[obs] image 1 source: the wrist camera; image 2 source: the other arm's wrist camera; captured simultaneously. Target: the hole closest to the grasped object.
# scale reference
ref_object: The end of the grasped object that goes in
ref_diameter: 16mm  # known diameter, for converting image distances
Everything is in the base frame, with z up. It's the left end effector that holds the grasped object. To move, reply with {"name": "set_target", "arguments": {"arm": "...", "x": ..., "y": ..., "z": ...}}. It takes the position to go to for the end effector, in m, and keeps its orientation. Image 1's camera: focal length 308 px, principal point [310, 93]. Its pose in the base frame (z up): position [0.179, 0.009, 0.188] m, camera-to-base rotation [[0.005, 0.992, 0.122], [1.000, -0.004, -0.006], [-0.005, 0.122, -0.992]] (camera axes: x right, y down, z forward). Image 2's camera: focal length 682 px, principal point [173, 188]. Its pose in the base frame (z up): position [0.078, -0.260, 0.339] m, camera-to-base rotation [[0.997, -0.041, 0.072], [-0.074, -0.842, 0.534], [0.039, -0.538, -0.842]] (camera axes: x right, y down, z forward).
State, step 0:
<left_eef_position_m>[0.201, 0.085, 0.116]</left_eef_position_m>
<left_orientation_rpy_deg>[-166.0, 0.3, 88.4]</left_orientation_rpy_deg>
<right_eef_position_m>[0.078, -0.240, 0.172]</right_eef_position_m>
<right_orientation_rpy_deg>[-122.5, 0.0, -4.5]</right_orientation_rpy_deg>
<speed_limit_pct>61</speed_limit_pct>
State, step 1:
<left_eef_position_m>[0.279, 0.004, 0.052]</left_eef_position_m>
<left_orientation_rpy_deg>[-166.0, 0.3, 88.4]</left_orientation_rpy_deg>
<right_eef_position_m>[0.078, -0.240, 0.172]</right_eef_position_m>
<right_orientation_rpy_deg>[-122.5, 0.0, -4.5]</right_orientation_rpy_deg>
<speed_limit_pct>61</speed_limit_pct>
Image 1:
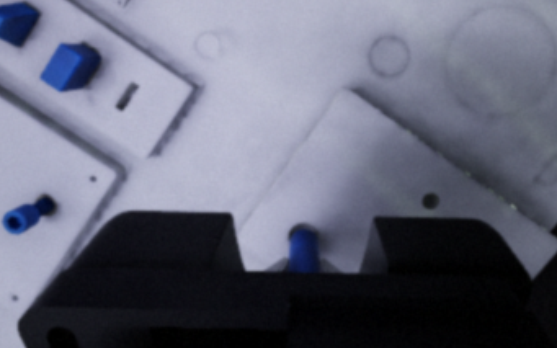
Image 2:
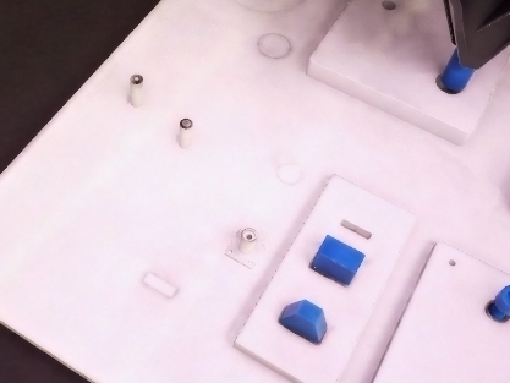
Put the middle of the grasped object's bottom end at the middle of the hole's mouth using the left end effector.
{"name": "set_target", "arguments": {"arm": "left", "x": 0.277, "y": 0.004, "z": 0.050}}

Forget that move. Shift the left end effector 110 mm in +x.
{"name": "set_target", "arguments": {"arm": "left", "x": 0.389, "y": 0.004, "z": 0.052}}

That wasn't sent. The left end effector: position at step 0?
[0.201, 0.085, 0.116]

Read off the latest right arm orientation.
[-122.5, 0.0, -4.5]
